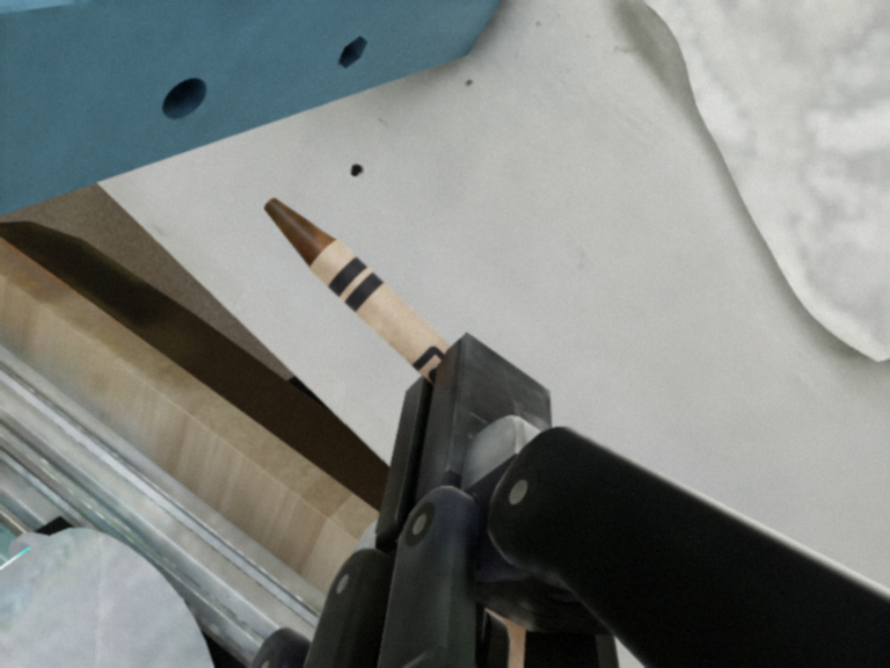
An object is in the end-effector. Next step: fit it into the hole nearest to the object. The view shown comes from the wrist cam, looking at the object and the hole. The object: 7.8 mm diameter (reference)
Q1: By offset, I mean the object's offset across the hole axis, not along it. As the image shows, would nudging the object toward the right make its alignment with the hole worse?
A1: No

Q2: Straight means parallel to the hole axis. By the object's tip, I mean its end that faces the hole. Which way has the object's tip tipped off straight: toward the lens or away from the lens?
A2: Toward the lens, by 6°.

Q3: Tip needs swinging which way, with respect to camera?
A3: Away from the camera.

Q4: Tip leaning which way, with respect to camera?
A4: Toward the camera.

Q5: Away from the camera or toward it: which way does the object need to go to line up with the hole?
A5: away

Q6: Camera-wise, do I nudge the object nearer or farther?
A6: farther

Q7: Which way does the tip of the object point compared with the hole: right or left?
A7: Left

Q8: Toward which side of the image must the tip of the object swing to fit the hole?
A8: Right
